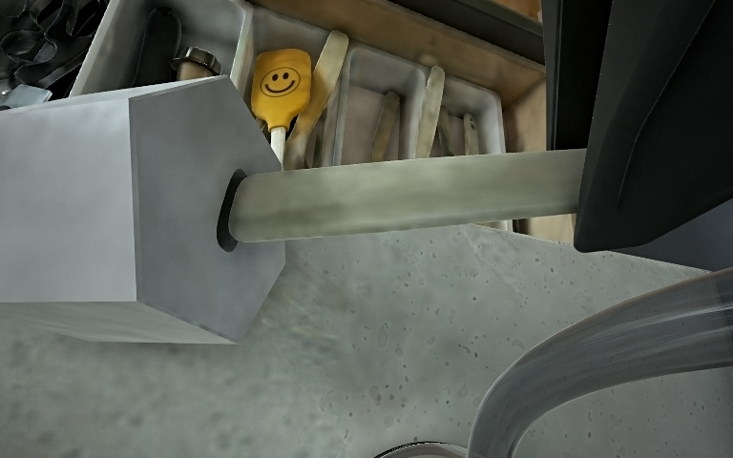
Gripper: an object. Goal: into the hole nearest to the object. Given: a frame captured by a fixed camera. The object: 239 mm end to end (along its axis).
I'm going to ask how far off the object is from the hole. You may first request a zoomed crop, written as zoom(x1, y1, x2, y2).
zoom(150, 0, 560, 410)
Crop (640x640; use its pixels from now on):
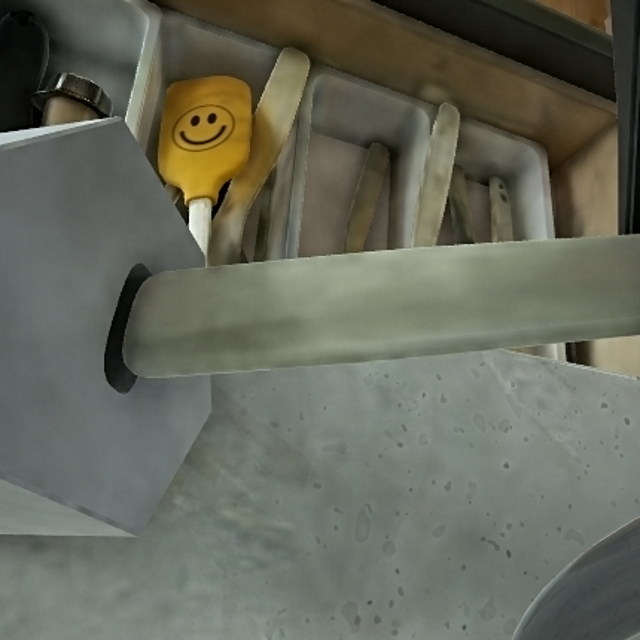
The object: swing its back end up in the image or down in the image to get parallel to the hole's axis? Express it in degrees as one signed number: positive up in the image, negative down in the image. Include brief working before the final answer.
Leading end at (135, 324)
50 mm back along its center line: (474, 295)
If it were straight, that would be at (475, 304)
The difference has a component of 8.6 px up in the image
At about 7.47 px/mm, that's 8.6 / 7.47 = 1.2 mm
Its back end leans asin(1.2 / 50) = 1° that way, so its leading end points down in the image
So: -1
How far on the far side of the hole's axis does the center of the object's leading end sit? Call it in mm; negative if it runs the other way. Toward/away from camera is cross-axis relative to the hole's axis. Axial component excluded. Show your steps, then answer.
Leading end at (135, 324), hole at (132, 325)
Gap along the axis ≈ 0.3 mm
Pushed straight in, it lands at (134, 324)
Its miss has a component of 1.4 px away from the camera
Scale that way ≈ 3.67 px/mm
Offset = 1.4 / 3.67 = 0.4 mm
So: 0.4
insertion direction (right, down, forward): [-0.98, 0.04, 0.18]
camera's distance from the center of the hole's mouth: 8.6 cm
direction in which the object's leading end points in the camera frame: [-0.98, 0.07, 0.18]
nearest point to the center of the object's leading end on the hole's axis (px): (134, 325)
